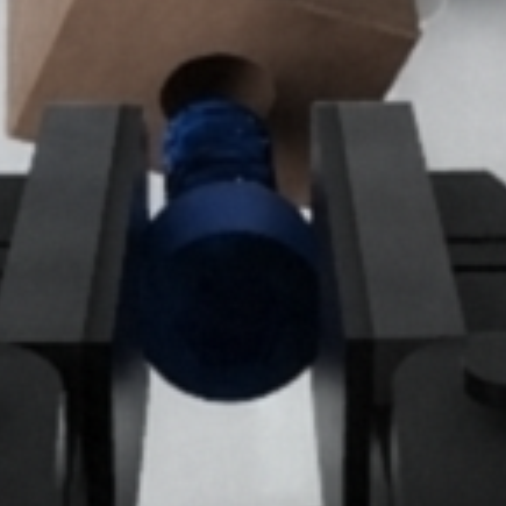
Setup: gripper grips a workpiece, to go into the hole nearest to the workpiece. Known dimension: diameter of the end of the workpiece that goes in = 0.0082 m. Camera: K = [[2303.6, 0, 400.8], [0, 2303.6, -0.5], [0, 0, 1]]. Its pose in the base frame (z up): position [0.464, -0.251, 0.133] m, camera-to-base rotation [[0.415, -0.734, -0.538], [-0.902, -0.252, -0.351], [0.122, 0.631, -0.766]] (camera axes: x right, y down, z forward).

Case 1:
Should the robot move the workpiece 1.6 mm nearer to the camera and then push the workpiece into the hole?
Not yet. Tilt the workpiece's rear end 19 deg further from the camera, pivoting on its leading end. Then make that move, and slide it straight in.
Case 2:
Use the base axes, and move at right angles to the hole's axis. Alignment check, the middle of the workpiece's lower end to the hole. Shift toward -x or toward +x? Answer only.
+x
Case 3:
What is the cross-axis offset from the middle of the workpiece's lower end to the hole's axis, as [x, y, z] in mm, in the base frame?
[1.6, 0.4, 0.0]
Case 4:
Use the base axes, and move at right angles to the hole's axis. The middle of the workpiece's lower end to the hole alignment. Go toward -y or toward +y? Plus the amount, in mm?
+y, 0.4 mm
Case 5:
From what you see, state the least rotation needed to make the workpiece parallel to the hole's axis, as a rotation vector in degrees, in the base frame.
[8, -17, 0]
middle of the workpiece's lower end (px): [217, 146]
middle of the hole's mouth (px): [217, 97]
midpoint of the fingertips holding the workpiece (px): [231, 275]
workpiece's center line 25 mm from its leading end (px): [230, 296]
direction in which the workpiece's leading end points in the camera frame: [-0.11, -0.34, 0.93]
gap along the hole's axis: 3.8 mm
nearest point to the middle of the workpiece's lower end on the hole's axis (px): [219, 130]
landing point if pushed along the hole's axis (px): [214, 113]
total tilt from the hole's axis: 19 deg
